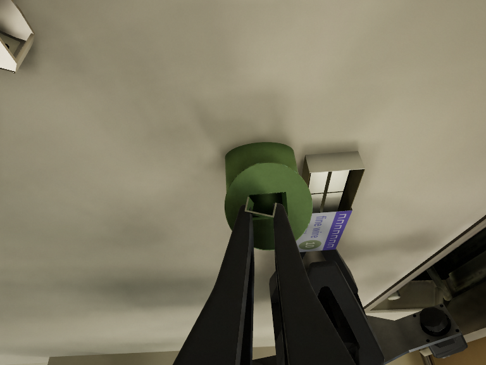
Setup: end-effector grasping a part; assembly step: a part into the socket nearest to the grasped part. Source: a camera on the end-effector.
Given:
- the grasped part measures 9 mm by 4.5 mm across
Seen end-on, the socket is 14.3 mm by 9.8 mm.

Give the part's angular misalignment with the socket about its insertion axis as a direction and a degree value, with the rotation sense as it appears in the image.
clockwise 17 deg
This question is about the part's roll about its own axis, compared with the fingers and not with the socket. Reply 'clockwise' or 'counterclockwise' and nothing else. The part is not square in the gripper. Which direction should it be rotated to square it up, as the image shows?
counterclockwise
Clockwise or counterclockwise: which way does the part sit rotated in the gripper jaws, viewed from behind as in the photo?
Clockwise
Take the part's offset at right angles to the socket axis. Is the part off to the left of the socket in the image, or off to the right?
It's off to the left.
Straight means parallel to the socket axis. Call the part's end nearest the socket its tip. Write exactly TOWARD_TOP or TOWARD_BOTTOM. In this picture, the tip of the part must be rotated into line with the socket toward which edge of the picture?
TOWARD_TOP
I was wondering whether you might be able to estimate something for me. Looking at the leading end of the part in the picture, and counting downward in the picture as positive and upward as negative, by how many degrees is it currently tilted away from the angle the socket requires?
+5°
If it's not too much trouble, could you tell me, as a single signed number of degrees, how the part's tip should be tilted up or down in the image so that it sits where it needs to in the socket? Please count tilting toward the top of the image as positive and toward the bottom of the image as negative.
+5°
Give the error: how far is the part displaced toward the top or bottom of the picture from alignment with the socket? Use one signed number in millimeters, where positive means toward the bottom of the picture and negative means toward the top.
+1.9 mm
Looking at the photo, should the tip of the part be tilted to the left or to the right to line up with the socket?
To the left.
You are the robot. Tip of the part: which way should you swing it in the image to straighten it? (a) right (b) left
b
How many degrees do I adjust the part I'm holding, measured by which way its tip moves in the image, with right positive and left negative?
-5°
